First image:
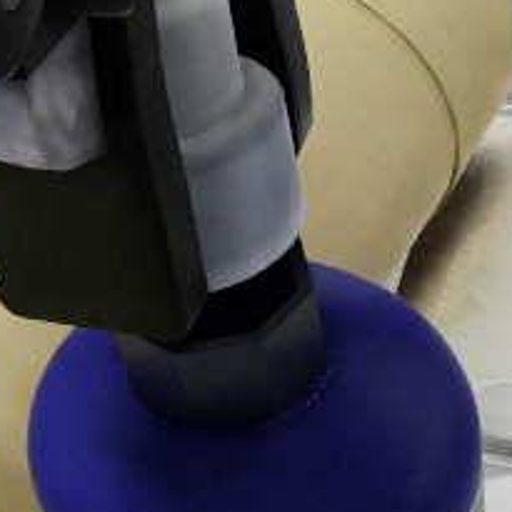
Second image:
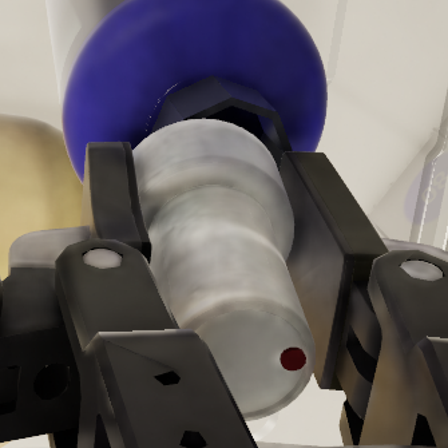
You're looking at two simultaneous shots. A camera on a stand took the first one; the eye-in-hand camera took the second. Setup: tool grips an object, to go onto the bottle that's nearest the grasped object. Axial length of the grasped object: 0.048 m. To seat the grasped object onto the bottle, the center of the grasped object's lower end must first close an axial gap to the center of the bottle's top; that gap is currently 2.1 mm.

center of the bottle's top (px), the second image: (229, 160)
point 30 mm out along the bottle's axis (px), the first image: (152, 57)

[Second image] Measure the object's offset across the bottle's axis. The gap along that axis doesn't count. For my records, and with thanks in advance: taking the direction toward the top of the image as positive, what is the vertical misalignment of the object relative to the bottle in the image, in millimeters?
-5 mm

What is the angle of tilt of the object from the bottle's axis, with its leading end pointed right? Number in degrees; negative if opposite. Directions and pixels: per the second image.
6

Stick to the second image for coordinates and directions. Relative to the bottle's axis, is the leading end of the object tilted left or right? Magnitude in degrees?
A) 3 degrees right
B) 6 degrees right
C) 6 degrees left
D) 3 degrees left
B
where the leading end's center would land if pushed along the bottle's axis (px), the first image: (178, 237)
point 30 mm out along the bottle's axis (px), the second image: (291, 242)
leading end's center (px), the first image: (175, 224)
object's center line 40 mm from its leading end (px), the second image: (243, 329)
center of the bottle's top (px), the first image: (205, 278)
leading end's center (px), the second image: (196, 194)
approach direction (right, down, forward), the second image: [-0.11, -0.35, 0.93]

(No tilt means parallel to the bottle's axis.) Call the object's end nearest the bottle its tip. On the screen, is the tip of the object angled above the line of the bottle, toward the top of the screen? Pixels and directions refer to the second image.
Yes

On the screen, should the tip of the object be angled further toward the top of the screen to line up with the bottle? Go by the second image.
No
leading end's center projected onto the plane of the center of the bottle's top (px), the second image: (193, 189)

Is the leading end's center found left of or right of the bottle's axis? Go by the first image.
left

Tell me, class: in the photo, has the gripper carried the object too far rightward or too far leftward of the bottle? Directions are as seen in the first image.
It has carried it too far leftward.
